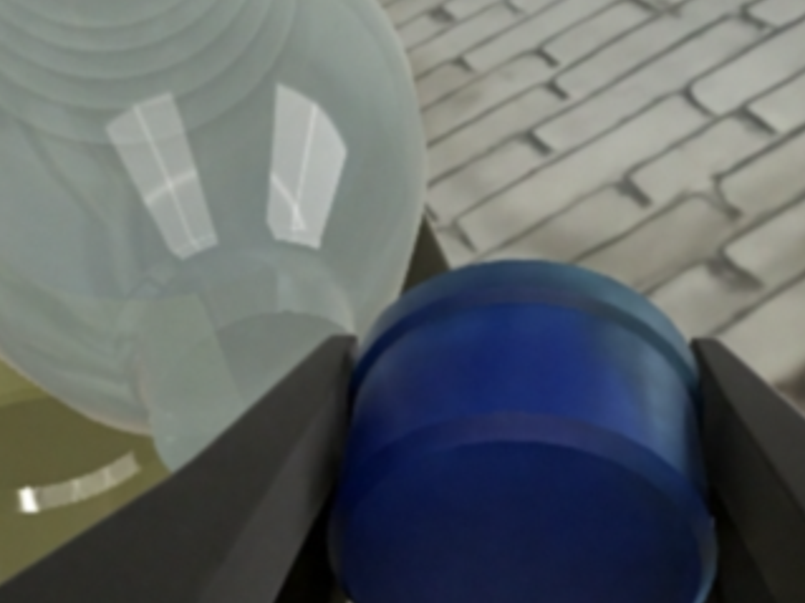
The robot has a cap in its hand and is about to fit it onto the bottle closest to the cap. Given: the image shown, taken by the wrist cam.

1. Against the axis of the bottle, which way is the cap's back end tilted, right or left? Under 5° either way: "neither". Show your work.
Leading end at (524, 401)
20 mm back along its center line: (519, 571)
If it were straight, that would be at (621, 546)
The difference has a component of 101.8 px left
At about 11.85 px/mm, that's 101.8 / 11.85 = 8.6 mm
Its back end leans asin(8.6 / 20) = 25° that way, so its leading end points right
Final answer: left

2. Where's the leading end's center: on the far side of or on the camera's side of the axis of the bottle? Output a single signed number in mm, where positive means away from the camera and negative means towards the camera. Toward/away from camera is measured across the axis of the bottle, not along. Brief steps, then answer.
Leading end at (524, 401), bottle at (266, 406)
Gap along the axis ≈ 24.0 mm
Pushed straight on, it lands at (442, 277)
Its miss has a component of 32.6 px towards the camera
Scale that way ≈ 6.62 px/mm
Offset = 32.6 / 6.62 = 4.9 mm
Final answer: -4.9
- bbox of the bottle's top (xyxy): [150, 311, 372, 496]
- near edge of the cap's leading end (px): (474, 263)
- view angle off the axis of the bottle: 40°
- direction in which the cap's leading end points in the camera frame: [0.06, -0.46, 0.88]
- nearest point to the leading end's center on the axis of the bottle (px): (317, 558)
